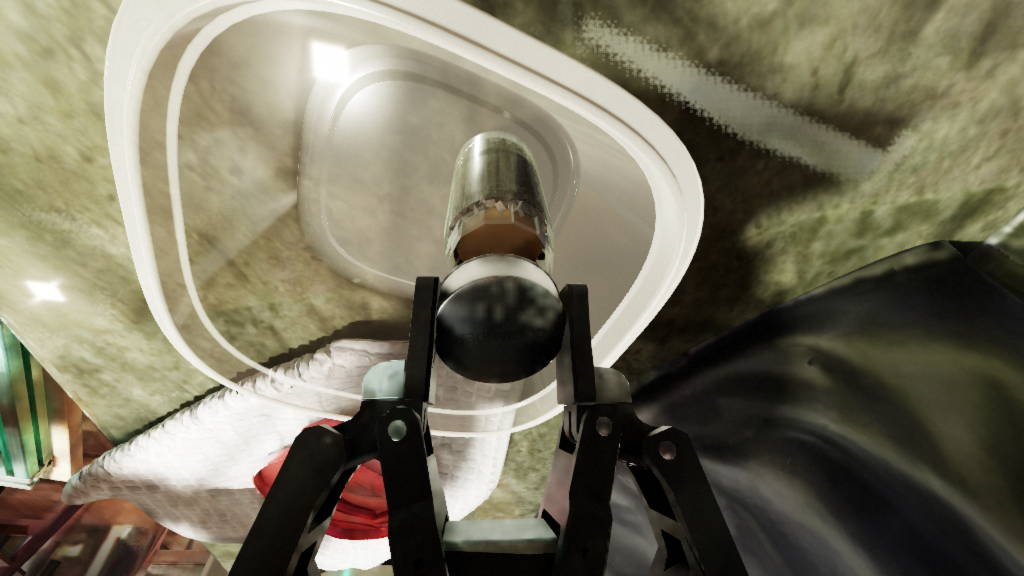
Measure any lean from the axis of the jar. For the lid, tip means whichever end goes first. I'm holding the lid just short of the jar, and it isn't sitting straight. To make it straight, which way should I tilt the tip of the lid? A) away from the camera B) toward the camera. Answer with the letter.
B
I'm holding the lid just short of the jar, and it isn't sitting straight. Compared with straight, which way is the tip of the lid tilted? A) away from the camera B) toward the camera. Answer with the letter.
A
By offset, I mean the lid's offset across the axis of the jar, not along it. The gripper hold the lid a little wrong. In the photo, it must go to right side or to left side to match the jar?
Right side
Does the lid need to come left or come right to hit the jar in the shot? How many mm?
Right, 1.5 mm
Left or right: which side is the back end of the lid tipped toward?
Right
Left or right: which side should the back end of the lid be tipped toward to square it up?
Left
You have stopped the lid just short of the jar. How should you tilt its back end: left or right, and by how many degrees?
Left, 2°
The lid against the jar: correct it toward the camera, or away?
toward the camera
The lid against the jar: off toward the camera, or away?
away
